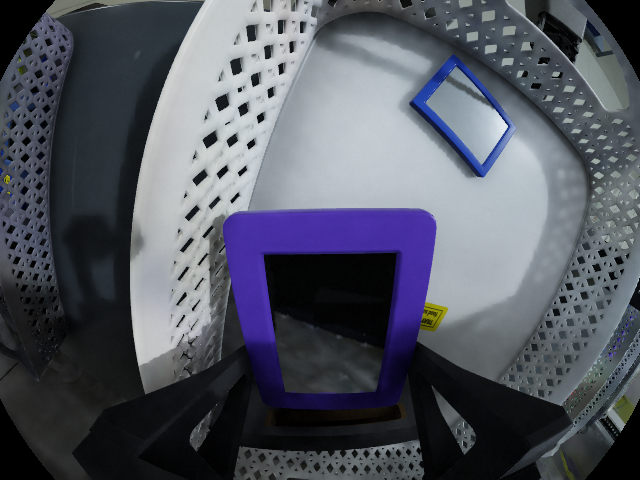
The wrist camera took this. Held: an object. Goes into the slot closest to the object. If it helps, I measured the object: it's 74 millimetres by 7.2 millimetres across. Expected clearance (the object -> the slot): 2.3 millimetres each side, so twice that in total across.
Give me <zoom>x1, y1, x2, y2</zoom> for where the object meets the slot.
<zoom>130, 90, 520, 480</zoom>
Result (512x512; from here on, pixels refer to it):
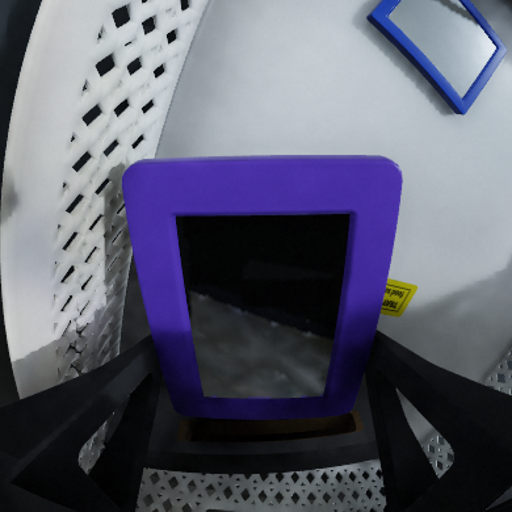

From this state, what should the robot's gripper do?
Turn the object 2.3° counterclockwise, as seen from its back end. Shift the object 3.2 mm right and 1.7 mm farther from the camera. Then guide it straight in.

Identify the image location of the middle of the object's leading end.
[263, 414]

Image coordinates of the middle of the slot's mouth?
[270, 430]

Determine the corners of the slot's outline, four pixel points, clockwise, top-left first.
[187, 420], [351, 411], [357, 431], [183, 440]

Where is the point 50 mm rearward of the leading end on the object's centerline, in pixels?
[263, 330]

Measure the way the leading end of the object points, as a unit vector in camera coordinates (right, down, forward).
[0.03, 0.95, 0.32]

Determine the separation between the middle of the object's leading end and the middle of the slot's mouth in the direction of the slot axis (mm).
17.3 mm

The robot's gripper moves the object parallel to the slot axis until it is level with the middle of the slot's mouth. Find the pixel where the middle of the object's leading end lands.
[263, 433]
